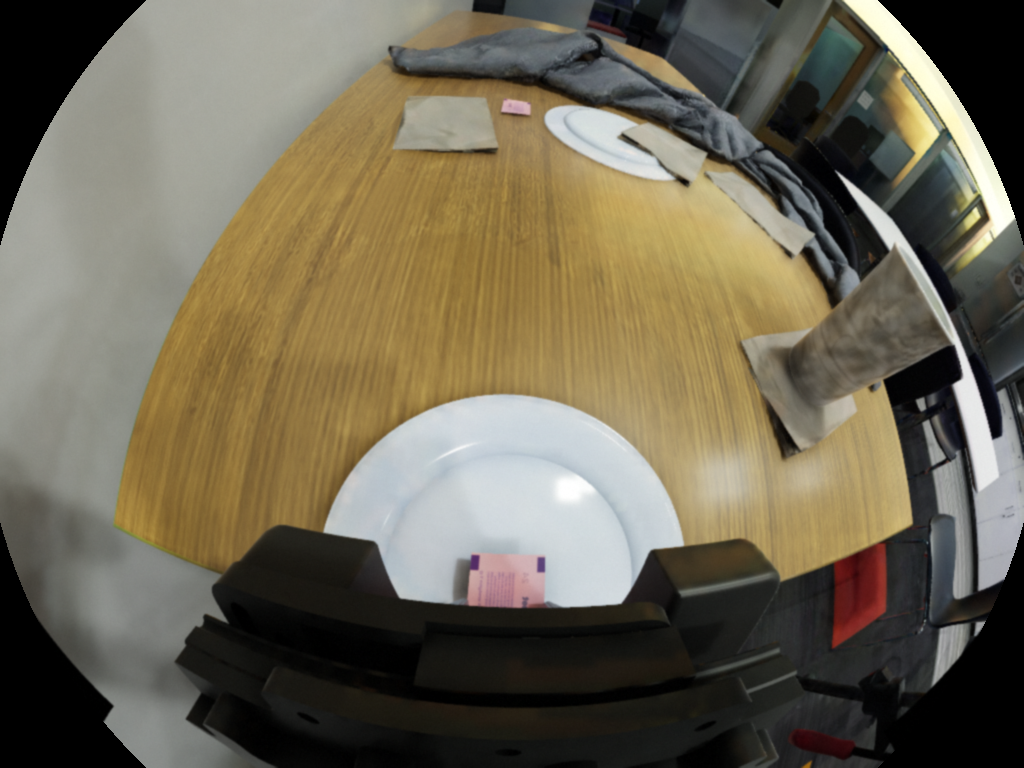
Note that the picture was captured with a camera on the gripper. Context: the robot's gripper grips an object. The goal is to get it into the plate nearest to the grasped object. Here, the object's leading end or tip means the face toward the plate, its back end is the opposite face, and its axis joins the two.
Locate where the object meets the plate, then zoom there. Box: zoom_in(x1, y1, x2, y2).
zoom_in(130, 178, 720, 768)
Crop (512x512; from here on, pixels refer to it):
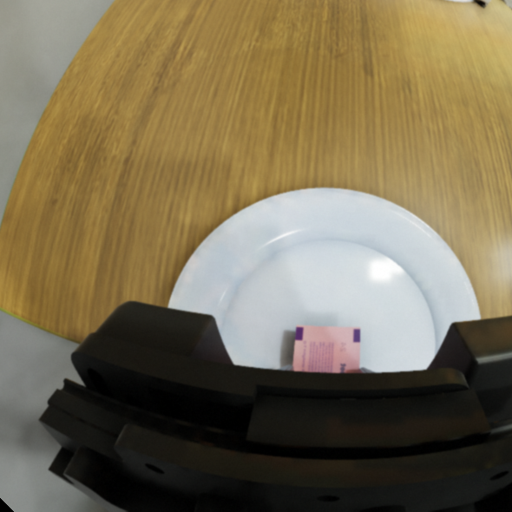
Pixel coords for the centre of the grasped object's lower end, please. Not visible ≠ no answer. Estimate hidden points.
(325, 382)
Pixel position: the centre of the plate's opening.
(337, 348)
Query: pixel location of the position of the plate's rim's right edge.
(471, 335)
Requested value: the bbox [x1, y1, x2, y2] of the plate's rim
[179, 201, 470, 483]
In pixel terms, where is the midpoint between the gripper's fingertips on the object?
(324, 373)
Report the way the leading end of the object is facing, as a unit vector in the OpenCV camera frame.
[-0.02, 0.42, 0.91]
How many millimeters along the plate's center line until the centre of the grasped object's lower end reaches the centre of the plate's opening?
Hard to tell from nearly end-on: roughly 0 to 12 mm. A look from the side would settle it.
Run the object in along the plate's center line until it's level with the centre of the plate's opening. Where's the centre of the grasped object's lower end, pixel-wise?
(323, 380)
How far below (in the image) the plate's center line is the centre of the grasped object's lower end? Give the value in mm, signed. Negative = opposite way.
18
